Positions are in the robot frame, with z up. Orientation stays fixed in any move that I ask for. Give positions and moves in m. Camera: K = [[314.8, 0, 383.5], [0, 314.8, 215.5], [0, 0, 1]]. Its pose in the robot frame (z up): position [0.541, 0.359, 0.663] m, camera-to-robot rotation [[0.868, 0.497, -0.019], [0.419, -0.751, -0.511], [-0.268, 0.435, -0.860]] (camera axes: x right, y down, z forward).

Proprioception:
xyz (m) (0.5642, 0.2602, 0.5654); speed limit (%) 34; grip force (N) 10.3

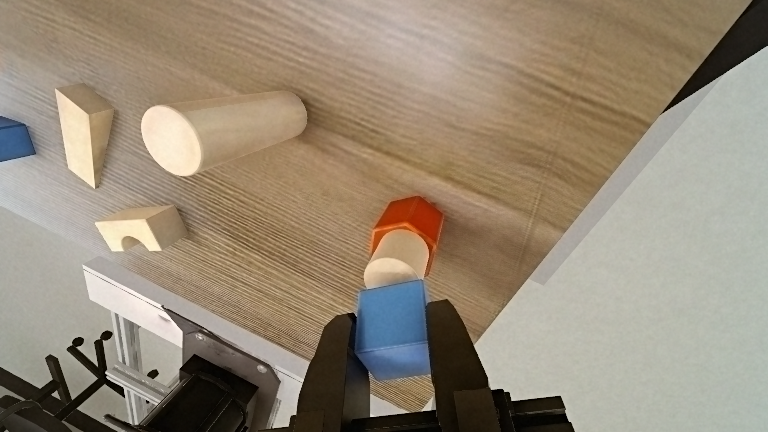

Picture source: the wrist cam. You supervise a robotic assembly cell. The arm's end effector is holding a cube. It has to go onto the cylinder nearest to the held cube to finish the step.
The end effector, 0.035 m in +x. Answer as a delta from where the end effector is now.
(0.0350, 0.0000, 0.0000)

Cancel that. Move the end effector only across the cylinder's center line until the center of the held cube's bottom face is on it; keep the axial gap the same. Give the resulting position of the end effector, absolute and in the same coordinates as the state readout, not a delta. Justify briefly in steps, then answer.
Now at (0.5642, 0.2602, 0.5654)
Move by (-0.0063, 0.0006, 0.0000)
x: 0.5642 - 0.0063 = 0.5579
y: 0.2602 + 0.0006 = 0.2608
z: 0.5654 + 0.0000 = 0.5654
Answer: (0.5579, 0.2608, 0.5654)
